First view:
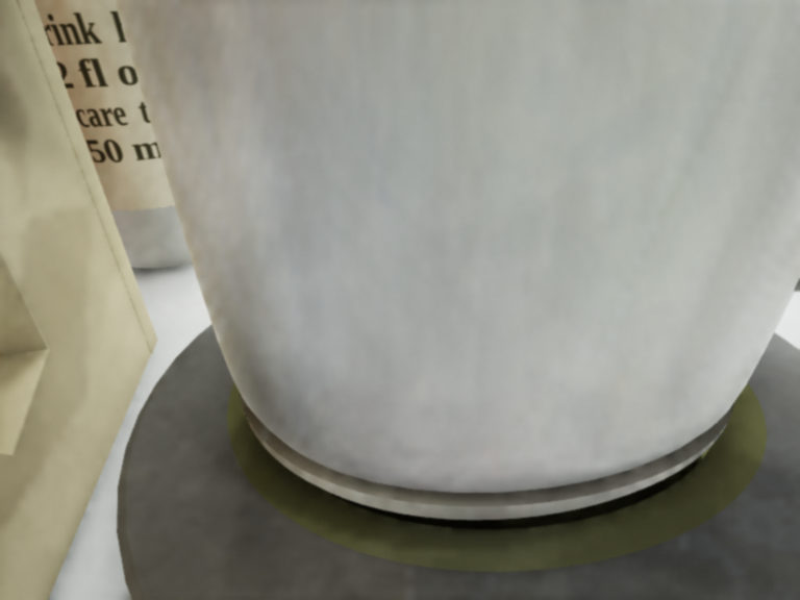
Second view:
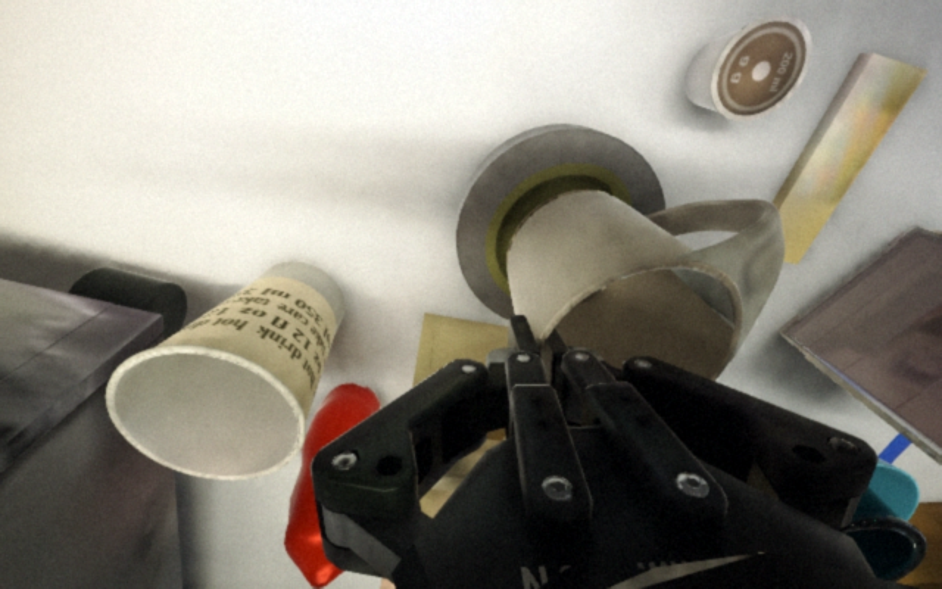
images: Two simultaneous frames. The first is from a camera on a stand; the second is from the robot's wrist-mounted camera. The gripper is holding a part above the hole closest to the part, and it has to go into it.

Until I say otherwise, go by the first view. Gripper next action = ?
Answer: Move the part 1.4 mm right and 6.1 mm to the far side. Then guide it straight in.
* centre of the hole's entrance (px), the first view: (477, 364)
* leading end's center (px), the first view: (471, 345)
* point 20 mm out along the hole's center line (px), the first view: (481, 278)
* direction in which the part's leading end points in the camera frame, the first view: [0.07, 0.86, 0.51]
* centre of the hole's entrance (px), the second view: (560, 241)
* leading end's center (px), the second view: (570, 253)
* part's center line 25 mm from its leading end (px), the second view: (581, 272)
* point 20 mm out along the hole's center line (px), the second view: (568, 254)
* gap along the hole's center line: 9.2 mm
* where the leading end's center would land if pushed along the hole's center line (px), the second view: (566, 248)
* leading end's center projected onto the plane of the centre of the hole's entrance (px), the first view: (469, 383)

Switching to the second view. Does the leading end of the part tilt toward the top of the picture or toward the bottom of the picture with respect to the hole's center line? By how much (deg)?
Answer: up, 1°
